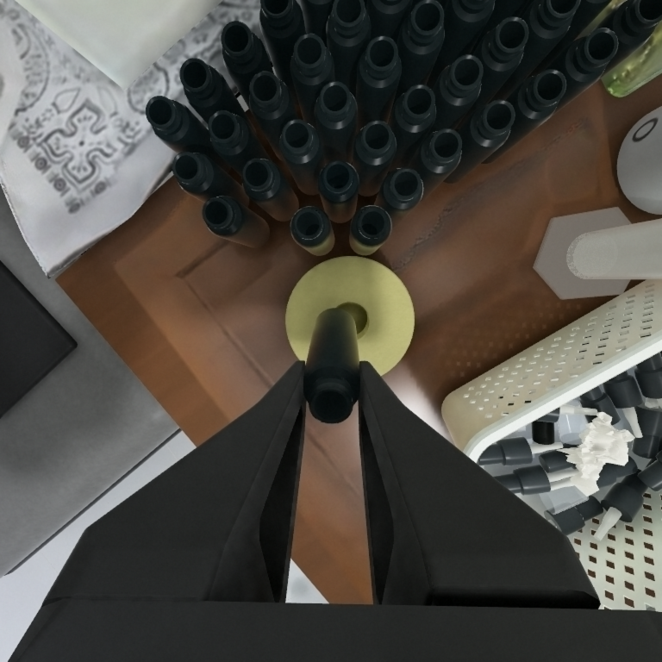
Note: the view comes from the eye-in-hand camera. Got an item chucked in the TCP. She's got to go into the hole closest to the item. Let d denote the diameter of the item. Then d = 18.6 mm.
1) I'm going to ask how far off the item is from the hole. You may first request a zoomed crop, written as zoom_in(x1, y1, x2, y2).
zoom_in(260, 240, 410, 390)
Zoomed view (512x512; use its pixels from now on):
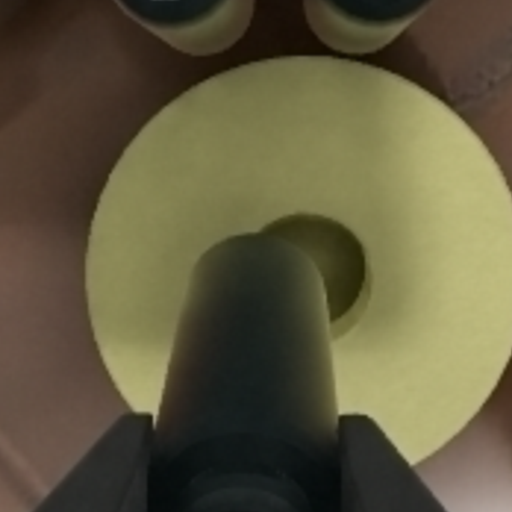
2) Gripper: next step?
Swing the item's back end 12.7 degrees up in the image, pivoting on its leading end. Shift the item 7 mm right and 1 mm down in the image. Then slide it straight in.
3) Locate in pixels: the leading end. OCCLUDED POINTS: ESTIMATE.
[255, 298]
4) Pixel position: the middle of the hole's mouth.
[304, 280]
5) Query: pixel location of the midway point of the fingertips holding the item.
[245, 462]
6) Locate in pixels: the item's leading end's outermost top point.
[254, 230]
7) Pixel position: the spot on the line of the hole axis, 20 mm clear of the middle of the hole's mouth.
[305, 298]
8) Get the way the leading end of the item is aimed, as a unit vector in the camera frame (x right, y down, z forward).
[0.03, -0.36, 0.93]
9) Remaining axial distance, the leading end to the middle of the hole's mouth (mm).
Can't tell exactly from nearly end-on: probably 25 to 45 mm. A look from the side would settle it.
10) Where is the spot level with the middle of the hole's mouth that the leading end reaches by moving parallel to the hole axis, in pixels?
[260, 273]
